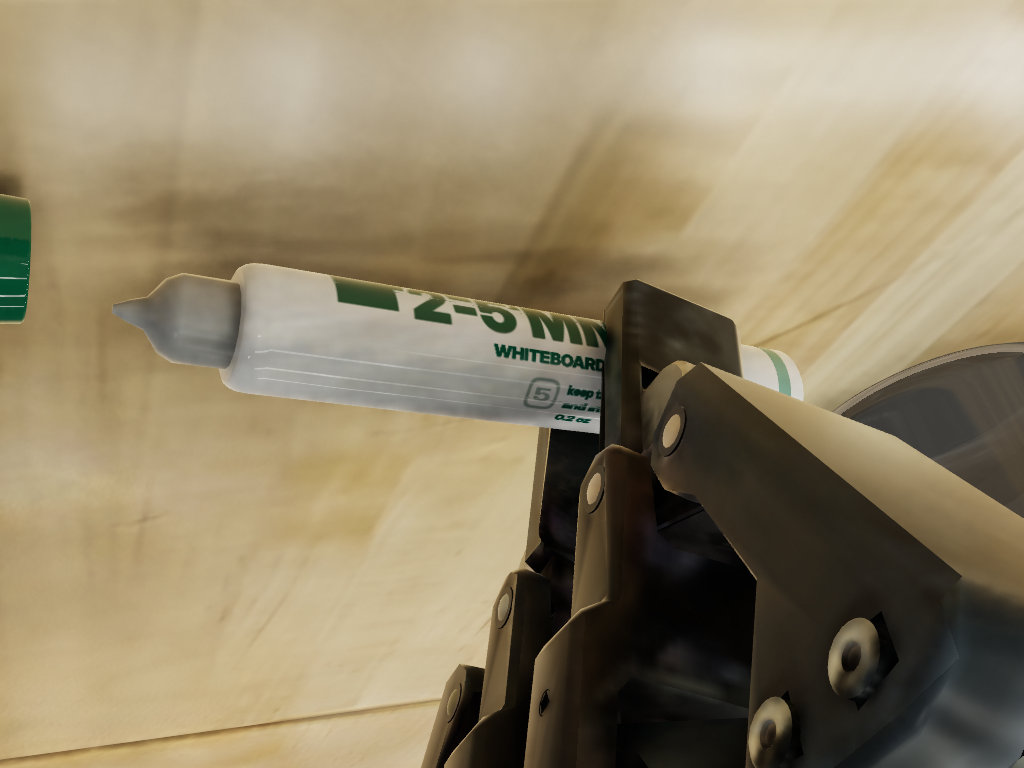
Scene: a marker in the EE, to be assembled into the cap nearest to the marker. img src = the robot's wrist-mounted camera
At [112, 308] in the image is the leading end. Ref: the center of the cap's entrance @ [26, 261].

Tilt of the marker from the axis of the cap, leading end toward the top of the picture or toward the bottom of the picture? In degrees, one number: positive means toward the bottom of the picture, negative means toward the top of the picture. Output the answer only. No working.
-4

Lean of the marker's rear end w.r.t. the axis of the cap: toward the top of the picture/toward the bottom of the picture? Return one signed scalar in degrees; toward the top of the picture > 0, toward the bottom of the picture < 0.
-4

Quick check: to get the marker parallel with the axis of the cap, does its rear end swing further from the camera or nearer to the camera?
further
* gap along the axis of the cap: 10.4 mm
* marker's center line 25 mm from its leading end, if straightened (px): [302, 321]
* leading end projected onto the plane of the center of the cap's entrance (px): [23, 302]
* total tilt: 5°
